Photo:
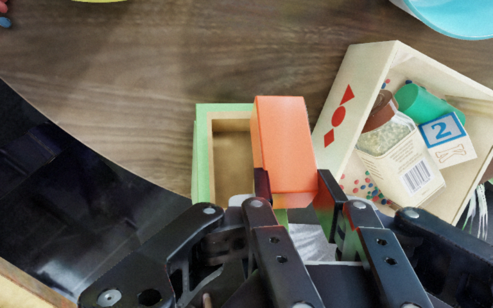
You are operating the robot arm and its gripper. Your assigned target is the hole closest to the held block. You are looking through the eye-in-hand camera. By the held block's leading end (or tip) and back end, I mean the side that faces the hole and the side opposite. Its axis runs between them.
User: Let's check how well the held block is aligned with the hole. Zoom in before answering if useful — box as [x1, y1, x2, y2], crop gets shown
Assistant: [170, 40, 400, 270]
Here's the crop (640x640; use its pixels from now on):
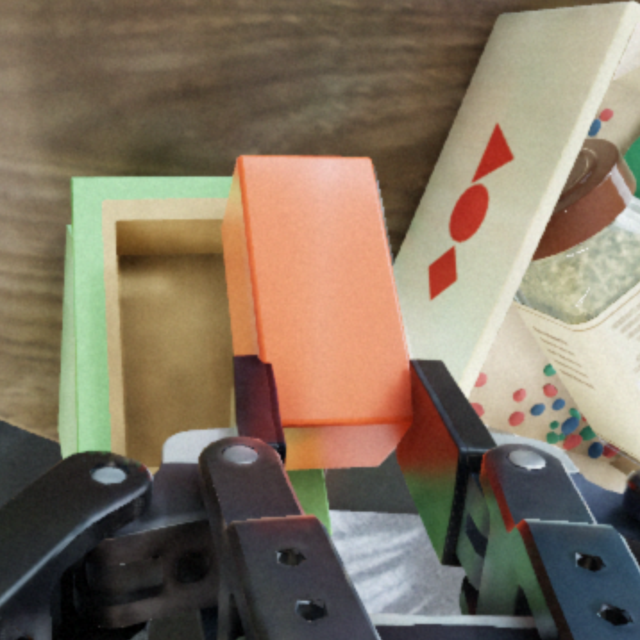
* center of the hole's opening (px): [189, 334]
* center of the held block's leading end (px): [295, 341]
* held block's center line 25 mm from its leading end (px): [323, 289]
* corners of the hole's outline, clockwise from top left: [114, 220], [242, 218], [271, 461], [126, 468]
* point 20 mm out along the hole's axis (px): [197, 292]
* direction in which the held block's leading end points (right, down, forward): [-0.14, 0.44, 0.89]
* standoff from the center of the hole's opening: 0.8 mm
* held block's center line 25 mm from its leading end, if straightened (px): [320, 288]
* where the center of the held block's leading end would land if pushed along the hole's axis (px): [295, 342]
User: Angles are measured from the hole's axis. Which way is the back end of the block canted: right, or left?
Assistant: It's canted right.
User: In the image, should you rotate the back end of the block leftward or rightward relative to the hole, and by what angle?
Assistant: Leftward, 2°
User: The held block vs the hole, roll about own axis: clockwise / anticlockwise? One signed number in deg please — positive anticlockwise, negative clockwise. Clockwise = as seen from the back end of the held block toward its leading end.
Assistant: 0
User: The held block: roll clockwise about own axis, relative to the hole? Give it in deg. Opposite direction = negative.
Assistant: 0
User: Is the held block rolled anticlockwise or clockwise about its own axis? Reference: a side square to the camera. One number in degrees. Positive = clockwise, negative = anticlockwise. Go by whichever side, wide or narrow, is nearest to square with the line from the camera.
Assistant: -32
